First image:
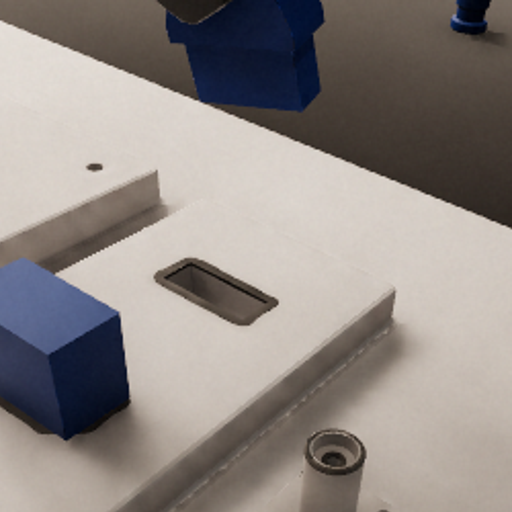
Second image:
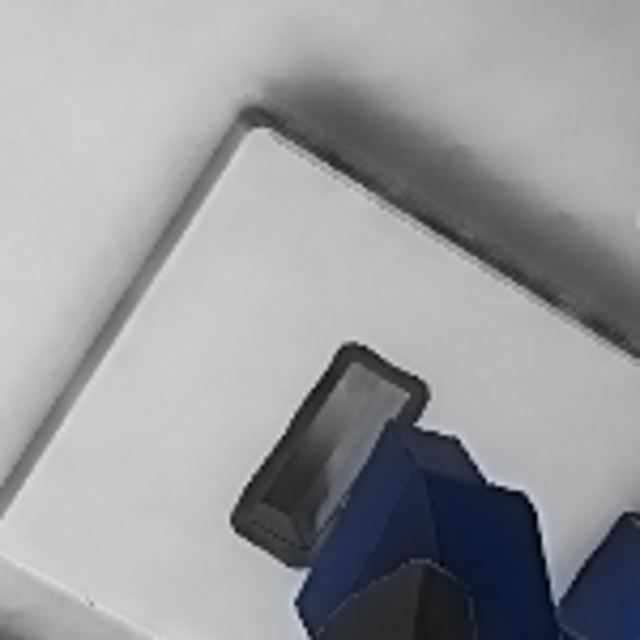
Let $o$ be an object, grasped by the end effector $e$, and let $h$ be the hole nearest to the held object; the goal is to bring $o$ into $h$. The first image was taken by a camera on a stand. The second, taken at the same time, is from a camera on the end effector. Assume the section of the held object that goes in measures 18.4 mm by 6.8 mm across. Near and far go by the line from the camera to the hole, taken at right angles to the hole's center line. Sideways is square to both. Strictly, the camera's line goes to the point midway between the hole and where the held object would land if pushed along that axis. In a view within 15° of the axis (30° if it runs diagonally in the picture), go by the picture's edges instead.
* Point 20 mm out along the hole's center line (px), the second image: (373, 532)
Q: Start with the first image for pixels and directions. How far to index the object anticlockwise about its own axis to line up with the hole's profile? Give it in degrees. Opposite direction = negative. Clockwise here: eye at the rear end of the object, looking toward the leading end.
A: -11
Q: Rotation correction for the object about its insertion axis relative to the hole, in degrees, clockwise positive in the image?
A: +11
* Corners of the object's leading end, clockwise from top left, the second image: (388, 418), (460, 438), (363, 620), (293, 604)
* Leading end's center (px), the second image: (375, 523)
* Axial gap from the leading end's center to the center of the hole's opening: 0.0351 m
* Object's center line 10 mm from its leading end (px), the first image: (246, 30)
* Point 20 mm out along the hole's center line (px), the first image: (213, 190)
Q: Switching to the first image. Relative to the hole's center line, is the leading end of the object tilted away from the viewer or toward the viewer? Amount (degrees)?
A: 3° away
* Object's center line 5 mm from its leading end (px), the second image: (394, 557)
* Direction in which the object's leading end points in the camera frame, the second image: [-0.26, -0.41, 0.87]
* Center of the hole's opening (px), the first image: (215, 289)
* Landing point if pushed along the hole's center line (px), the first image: (255, 283)
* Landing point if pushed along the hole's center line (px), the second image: (298, 393)
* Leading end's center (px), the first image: (259, 96)
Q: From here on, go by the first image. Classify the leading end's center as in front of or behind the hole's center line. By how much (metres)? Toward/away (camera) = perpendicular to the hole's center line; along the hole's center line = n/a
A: 0.0022 m behind
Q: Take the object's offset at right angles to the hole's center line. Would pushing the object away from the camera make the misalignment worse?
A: Yes
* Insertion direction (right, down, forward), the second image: [-0.18, -0.22, 0.96]
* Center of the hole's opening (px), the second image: (329, 458)
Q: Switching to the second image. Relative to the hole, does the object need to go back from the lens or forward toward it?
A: Back from the lens, 7.7 mm.
